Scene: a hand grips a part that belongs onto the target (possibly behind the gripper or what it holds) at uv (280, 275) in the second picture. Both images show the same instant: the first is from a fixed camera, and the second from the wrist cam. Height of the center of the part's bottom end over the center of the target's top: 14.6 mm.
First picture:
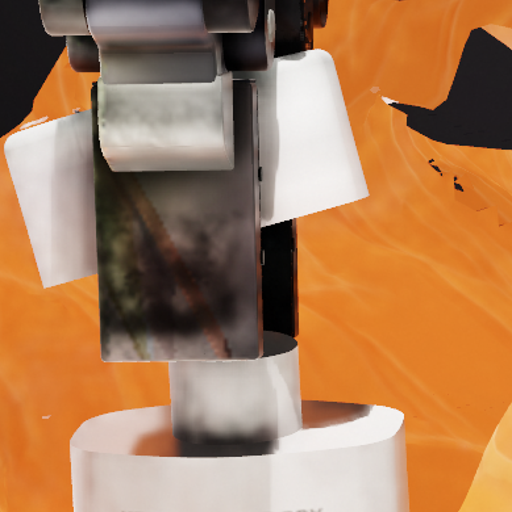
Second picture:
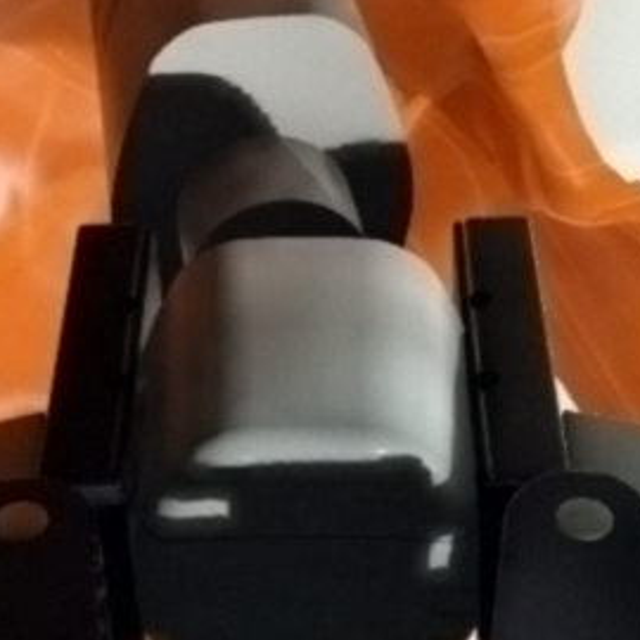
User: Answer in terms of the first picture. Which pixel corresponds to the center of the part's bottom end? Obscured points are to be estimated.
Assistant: (207,242)

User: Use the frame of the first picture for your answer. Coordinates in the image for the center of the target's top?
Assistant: (232,345)

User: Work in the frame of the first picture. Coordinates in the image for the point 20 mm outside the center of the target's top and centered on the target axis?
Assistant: (224,202)

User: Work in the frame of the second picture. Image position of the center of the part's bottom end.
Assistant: (307,393)

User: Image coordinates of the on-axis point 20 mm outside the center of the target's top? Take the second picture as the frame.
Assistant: (314,410)

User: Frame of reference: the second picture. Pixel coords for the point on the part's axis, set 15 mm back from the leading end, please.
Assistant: (308,536)

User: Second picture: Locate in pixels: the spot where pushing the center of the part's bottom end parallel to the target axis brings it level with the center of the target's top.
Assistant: (283,297)

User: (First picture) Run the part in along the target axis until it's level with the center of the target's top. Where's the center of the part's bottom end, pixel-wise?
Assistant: (213,346)

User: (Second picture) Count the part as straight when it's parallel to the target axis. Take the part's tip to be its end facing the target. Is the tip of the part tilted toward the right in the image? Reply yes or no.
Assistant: yes

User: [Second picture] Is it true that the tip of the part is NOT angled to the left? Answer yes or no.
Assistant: yes

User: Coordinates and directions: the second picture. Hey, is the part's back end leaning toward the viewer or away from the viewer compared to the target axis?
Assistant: Away

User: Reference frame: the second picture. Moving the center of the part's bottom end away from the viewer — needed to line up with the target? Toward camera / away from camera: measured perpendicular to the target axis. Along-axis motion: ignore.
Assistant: No

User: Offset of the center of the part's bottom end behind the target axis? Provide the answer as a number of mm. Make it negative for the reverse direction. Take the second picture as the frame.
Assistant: 3
